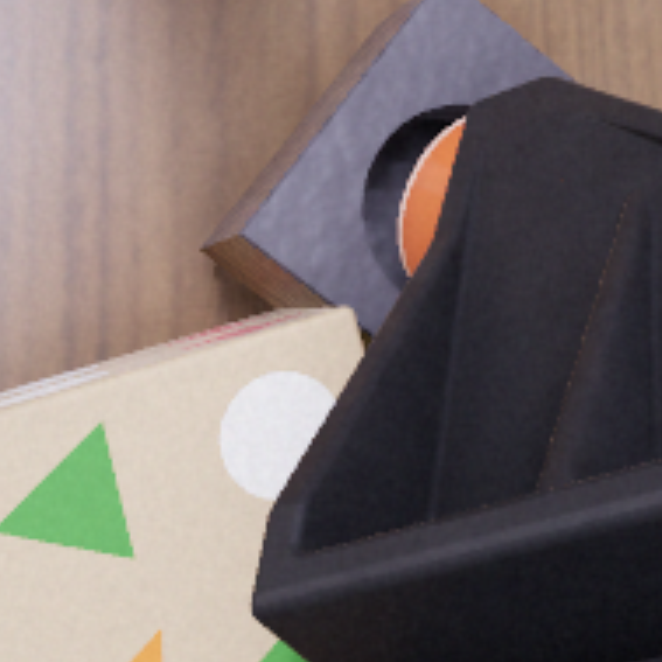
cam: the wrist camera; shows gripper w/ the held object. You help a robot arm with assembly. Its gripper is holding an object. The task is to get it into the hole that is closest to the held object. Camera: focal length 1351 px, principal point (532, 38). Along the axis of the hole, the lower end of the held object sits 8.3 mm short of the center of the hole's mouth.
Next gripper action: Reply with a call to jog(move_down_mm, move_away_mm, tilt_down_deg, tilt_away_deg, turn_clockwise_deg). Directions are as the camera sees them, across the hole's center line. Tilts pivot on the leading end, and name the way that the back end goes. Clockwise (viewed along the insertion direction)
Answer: jog(-0.8, 0.3, -24, -17, 0)
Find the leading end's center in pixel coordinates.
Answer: (483, 209)
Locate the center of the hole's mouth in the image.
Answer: (464, 207)
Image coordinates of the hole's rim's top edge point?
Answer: (440, 106)
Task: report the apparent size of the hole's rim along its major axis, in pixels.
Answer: 211 px
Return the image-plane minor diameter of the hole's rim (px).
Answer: 198 px
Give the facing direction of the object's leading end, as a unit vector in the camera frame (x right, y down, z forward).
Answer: [-0.64, -0.17, 0.75]
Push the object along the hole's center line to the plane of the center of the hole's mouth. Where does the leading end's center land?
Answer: (463, 214)
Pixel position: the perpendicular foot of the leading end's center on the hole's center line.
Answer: (483, 203)
